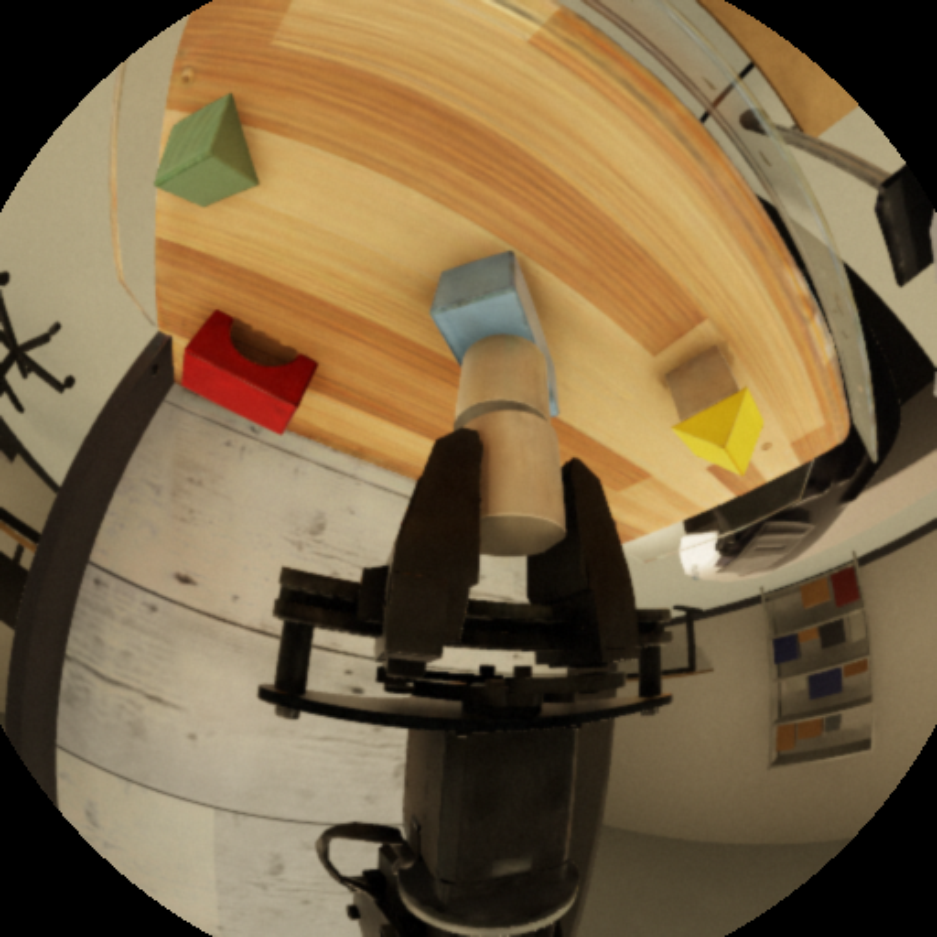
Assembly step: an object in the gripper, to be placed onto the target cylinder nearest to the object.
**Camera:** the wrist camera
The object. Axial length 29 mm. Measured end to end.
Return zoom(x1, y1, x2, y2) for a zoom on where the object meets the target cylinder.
zoom(390, 330, 630, 570)
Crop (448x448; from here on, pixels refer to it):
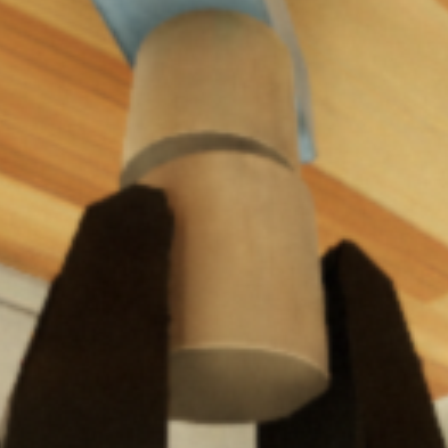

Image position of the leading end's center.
(221, 210)

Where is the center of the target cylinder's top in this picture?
(209, 194)

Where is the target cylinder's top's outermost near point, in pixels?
(211, 131)

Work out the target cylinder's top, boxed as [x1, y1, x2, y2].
[118, 131, 300, 245]

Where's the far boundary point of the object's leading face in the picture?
(218, 259)

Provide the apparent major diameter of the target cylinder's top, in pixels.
182

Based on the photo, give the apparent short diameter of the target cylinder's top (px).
113

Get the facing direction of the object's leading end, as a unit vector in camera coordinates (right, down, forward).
[0.05, -0.85, 0.53]

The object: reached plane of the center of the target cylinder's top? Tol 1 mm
No

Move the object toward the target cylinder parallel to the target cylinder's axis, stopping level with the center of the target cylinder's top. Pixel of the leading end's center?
(221, 193)

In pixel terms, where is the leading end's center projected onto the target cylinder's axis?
(209, 211)

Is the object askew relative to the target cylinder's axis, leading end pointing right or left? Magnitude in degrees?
1.8 degrees left

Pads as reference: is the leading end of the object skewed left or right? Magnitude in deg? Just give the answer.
0.1 degrees right

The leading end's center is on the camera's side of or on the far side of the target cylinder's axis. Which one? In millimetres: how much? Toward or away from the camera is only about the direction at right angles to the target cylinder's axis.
0.3 mm to the camera's side

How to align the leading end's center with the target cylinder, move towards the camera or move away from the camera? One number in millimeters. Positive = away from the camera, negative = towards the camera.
0.3
